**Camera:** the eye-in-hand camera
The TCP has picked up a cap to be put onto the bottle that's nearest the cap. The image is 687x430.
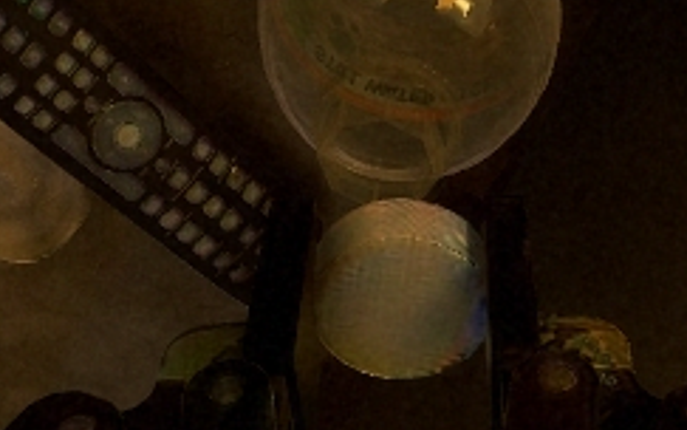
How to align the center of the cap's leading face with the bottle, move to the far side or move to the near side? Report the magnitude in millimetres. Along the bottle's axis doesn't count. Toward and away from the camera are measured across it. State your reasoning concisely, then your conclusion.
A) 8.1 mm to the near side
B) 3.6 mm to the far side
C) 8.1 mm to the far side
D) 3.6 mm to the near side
Leading end at (402, 273), bottle at (378, 164)
Gap along the axis ≈ 34.3 mm
Pushed straight on, it lands at (425, 139)
Its miss has a component of 33.5 px to the near side
Scale that way ≈ 4.13 px/mm
Offset = 33.5 / 4.13 = 8.1 mm
=> C
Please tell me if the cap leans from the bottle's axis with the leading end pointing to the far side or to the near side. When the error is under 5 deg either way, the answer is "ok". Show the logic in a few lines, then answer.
If it were straight, the cap would be seen about 46° from end-on
It's seen about 37° from end-on
Its back end leans 46 - 37 = 9° to the near side, so its leading end points to the far side
=> Far side
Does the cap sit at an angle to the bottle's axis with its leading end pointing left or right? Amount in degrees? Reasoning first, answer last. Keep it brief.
Leading end at (402, 273)
10 mm back along its center line: (401, 312)
If it were straight, that would be at (394, 318)
The difference has a component of 5.4 px right
At about 6.45 px/mm, that's 5.4 / 6.45 = 0.8 mm
Its back end leans asin(0.8 / 10) = 5° that way, so its leading end points left
=> Left, 5 deg
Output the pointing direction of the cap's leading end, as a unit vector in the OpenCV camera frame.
[-0.01, -0.59, 0.81]
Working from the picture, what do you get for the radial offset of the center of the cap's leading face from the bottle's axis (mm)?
11.2 mm
